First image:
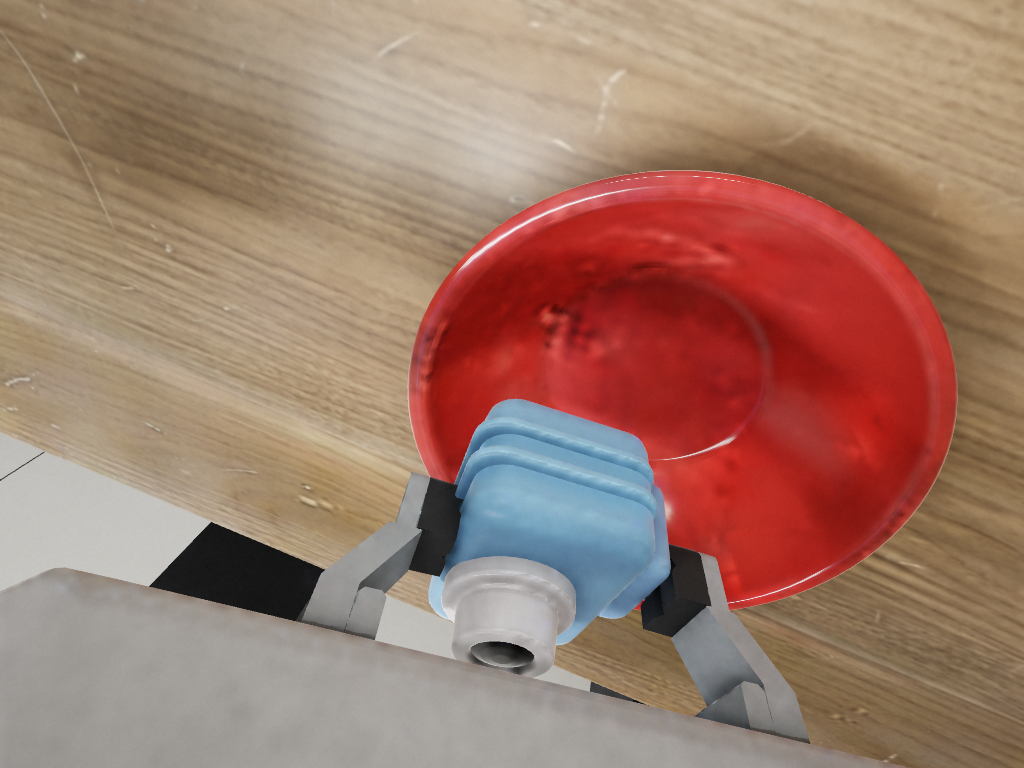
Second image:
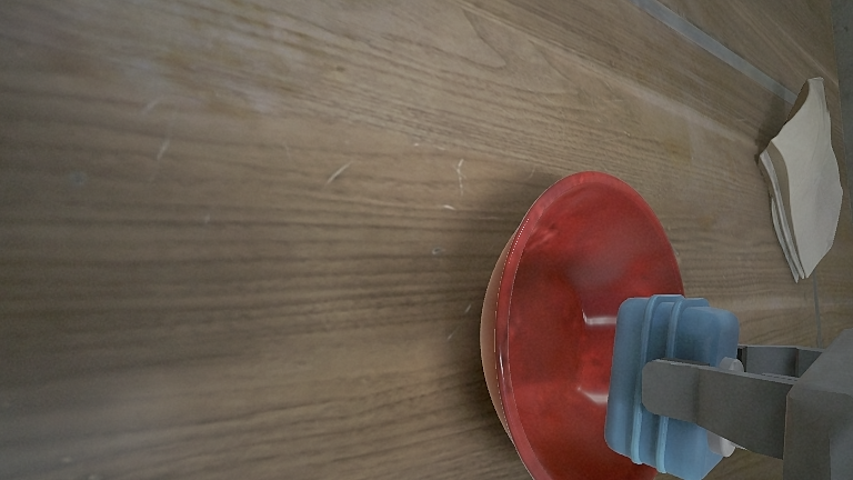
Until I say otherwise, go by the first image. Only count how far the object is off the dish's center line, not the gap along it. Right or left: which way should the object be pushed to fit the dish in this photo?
It should be pushed to the right.

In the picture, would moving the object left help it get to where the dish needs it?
No

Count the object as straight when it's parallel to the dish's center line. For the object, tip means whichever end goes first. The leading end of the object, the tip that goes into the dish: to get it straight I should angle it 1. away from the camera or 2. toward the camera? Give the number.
1

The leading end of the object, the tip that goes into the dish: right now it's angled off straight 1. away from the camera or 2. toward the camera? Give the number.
2

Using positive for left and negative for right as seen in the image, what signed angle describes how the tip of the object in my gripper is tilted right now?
6°

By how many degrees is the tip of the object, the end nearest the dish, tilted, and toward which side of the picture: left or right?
6° to the left

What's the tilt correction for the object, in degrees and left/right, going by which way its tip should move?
6° right
